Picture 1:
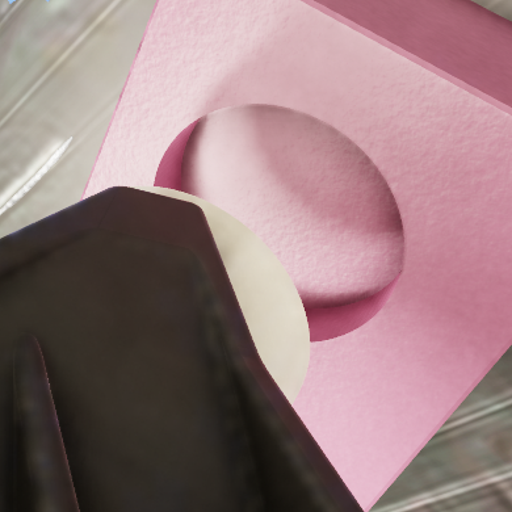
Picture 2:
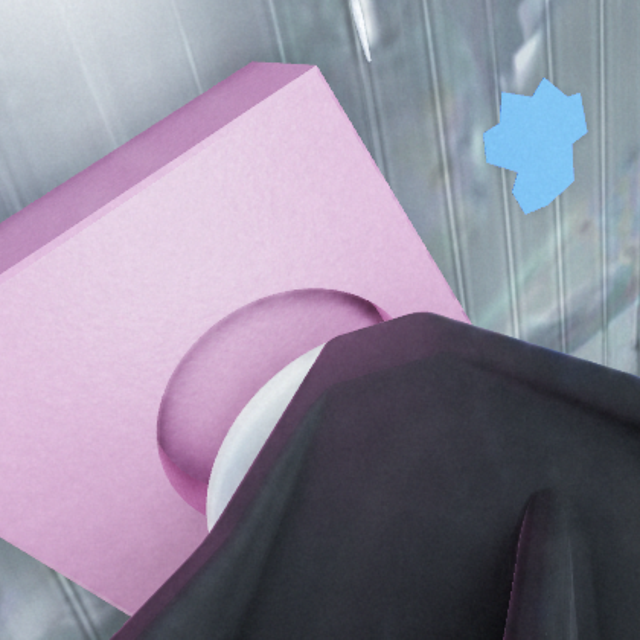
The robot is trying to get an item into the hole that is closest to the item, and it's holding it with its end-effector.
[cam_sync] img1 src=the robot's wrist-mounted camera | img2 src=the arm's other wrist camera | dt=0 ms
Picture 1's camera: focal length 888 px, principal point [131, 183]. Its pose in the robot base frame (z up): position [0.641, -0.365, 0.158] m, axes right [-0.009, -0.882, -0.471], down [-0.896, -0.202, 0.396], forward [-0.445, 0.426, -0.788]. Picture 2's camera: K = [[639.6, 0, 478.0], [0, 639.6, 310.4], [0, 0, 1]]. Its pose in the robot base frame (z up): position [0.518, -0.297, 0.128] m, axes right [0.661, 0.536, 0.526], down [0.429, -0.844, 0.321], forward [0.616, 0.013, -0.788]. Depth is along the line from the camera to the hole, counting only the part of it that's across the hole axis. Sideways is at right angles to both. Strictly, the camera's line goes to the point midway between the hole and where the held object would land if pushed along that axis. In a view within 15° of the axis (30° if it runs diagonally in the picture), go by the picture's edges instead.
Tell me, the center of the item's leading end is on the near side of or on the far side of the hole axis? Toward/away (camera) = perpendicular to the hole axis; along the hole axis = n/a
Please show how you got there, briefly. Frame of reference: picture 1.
Picture 1: leading end at [171, 315], hole at [269, 229]
Picture 2: leading end at [375, 472], hole at [302, 414]
Let g be the gap along the axis, d the offset away from picture 1's camera, and s the offset to the right in picture 1
s ≈ -3.1 mm
In picture 1 it looks 18.2 mm out along the axis: 0.56 g + 0.83 d + 0.02 s = 18.2
In picture 2 it looks 11.4 mm out along the axis: 0.54 g - 0.84 d - 0.03 s = 11.4
Solving: g = 26.9 mm, d = 3.8 mm
Final answer: Far side
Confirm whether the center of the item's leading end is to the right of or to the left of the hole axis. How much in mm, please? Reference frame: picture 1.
3.1 mm left
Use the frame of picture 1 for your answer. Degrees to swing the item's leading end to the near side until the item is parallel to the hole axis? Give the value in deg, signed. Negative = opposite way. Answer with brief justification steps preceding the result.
Leading end at [171, 315]
10 mm back along its center line: [139, 354]
If it were straight, that would be at [139, 353]
The difference has a component of 0.1 px to the far side
At about 5.35 px/mm, that's 0.1 / 5.35 = 0.0 mm
Its rear end leans asin(0.0 / 10) = 0° that way
Final answer: 0
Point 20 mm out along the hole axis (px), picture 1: [221, 289]
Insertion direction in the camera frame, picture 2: [-0.53, -0.32, 0.79]
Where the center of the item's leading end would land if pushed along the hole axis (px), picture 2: [309, 385]
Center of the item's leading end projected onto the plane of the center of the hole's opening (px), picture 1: [242, 232]
